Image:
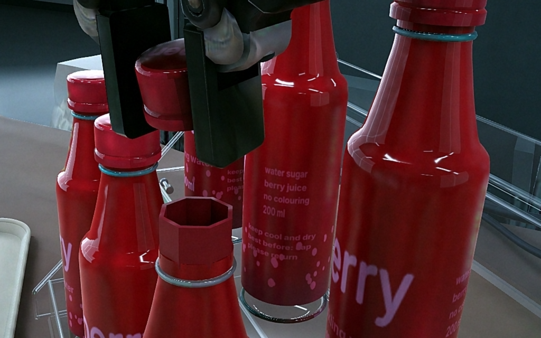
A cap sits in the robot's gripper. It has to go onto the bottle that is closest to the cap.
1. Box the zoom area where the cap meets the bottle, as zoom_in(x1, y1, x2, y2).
zoom_in(90, 10, 350, 270)
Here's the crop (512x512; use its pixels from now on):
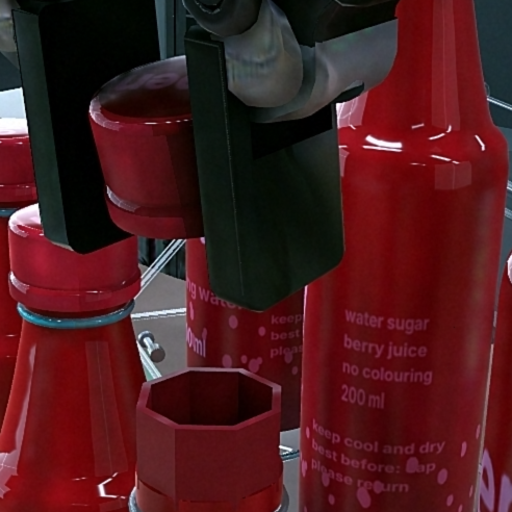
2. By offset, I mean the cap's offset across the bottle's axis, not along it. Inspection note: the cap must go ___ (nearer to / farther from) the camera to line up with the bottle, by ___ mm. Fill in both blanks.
Nearer to, 1.6 mm
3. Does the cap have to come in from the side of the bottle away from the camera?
Yes
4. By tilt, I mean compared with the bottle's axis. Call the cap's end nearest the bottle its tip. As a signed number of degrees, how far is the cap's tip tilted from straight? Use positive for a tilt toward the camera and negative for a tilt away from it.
-9.1°
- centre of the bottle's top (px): (210, 397)
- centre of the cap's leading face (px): (205, 192)
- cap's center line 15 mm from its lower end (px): (186, 98)
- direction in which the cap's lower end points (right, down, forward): [0.12, 0.84, 0.53]
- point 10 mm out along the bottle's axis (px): (210, 339)
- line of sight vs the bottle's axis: 64.1°
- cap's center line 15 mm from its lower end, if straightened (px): (206, 92)
